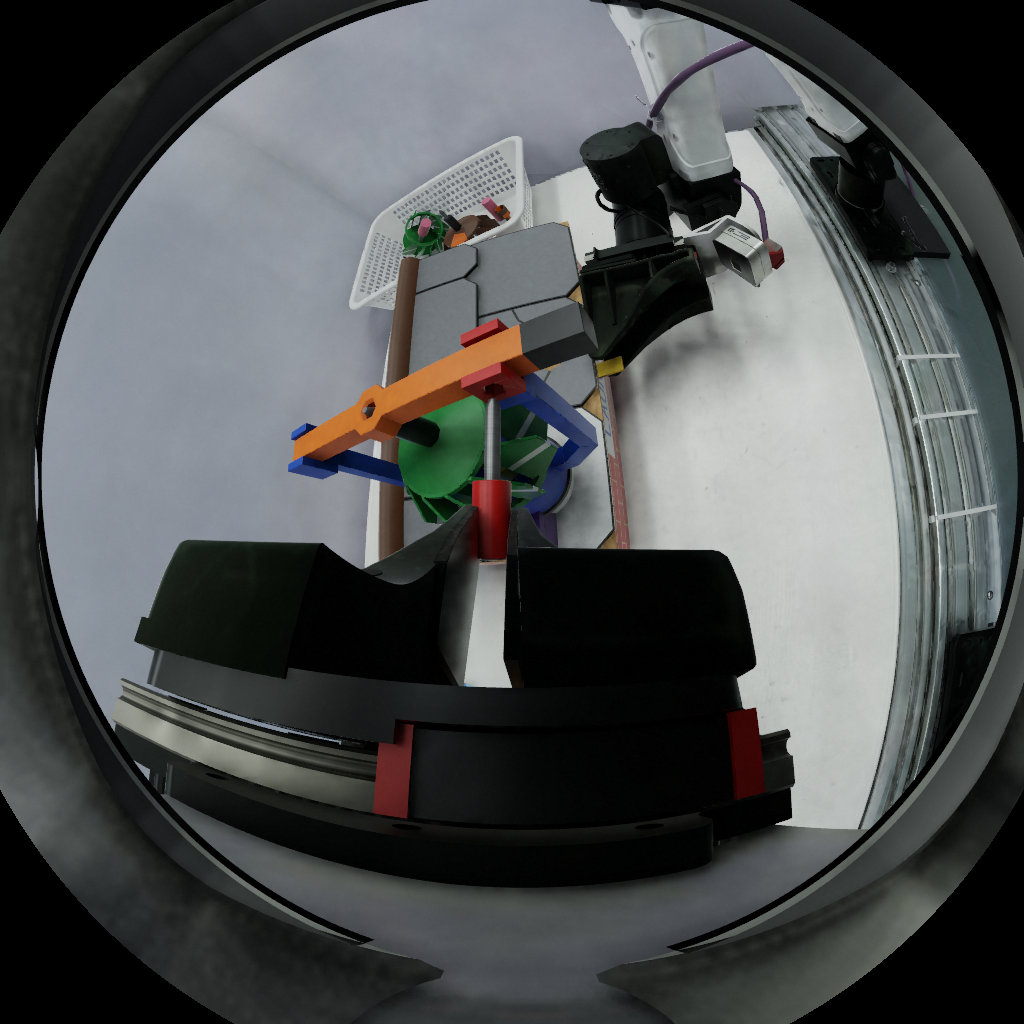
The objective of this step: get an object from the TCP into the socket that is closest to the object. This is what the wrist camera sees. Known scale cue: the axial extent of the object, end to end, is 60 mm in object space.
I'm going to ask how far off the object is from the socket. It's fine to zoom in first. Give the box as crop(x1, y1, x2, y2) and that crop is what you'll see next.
crop(440, 380, 570, 510)
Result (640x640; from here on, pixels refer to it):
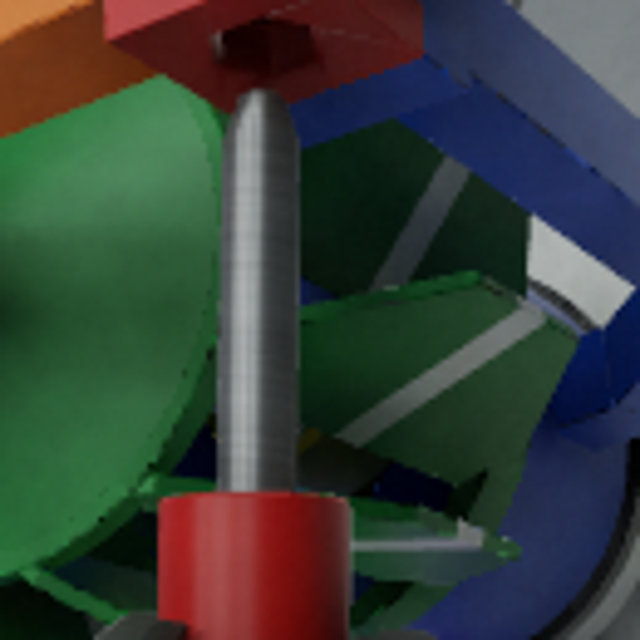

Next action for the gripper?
Tilt the object's rear end 4° right and 10° towards the camera, pivoting on its leading end. Shift the object 0.6 mm right and 2.2 mm towards the camera. Then guide it straight in.

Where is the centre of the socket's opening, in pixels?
(266, 48)

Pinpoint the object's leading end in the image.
(262, 94)

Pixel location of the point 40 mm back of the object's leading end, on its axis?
(255, 607)

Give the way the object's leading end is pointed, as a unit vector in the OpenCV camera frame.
[0.01, -1.00, 0.03]

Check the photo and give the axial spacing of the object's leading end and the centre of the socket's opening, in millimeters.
2.9 mm

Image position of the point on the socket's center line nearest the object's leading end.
(268, 80)

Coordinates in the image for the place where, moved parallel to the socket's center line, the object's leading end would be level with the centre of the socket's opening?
(260, 62)
